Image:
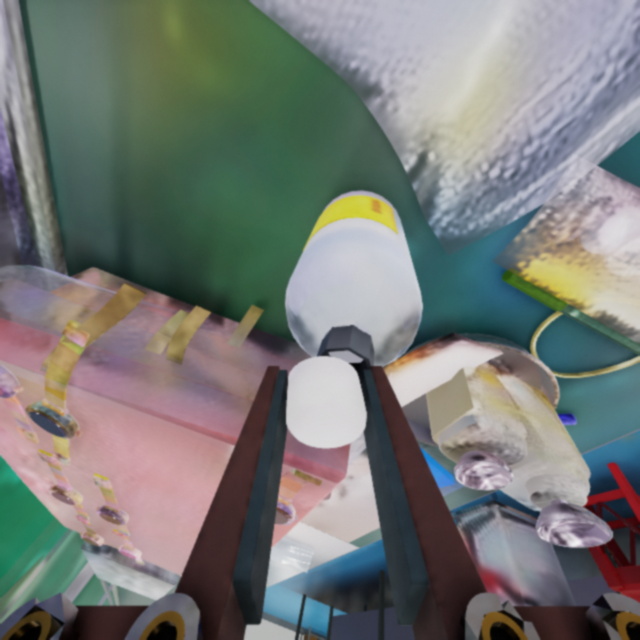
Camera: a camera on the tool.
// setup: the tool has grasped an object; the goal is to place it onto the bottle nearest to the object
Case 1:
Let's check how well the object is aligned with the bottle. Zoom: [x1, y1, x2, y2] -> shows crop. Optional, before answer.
[270, 310, 450, 490]
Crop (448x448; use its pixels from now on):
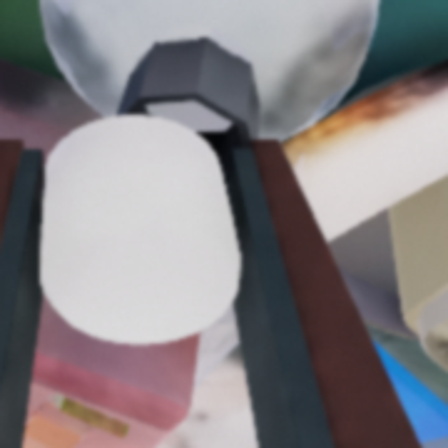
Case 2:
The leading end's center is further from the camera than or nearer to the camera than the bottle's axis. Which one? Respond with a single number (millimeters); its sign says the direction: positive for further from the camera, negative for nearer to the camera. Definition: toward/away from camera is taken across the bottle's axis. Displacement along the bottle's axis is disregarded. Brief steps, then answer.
Leading end at (132, 182), bottle at (182, 149)
Gap along the axis ≈ 5.7 mm
Pushed straight on, it lands at (139, 156)
Its miss has a component of 17.4 px further from the camera
Scale that way ≈ 4.41 px/mm
Offset = 17.4 / 4.41 = 3.9 mm
Answer: +3.9
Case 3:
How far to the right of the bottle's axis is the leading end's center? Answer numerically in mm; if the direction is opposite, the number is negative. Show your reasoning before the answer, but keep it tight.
Leading end at (132, 182), bottle at (182, 149)
Gap along the axis ≈ 5.7 mm
Pushed straight on, it lands at (139, 156)
Its miss has a component of 40.2 px to the left
Scale that way ≈ 6.2 px/mm
Offset = 40.2 / 6.2 = 6.5 mm
Answer: -6.5
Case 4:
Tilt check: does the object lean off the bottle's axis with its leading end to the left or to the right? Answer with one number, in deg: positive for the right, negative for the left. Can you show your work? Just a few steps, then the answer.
Leading end at (132, 182)
10 mm back along its center line: (134, 234)
If it were straight, that would be at (119, 233)
The difference has a component of 14.7 px to the right
At about 6.91 px/mm, that's 14.7 / 6.91 = 2.1 mm
Its back end leans asin(2.1 / 10) = 12° that way, so its leading end points to the left
Answer: -12
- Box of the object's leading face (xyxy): [43, 115, 221, 239]
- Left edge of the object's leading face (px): (42, 174)
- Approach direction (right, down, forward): [0.20, -0.55, 0.81]
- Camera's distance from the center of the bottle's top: 11.0 cm
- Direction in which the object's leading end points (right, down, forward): [-0.01, -0.56, 0.83]
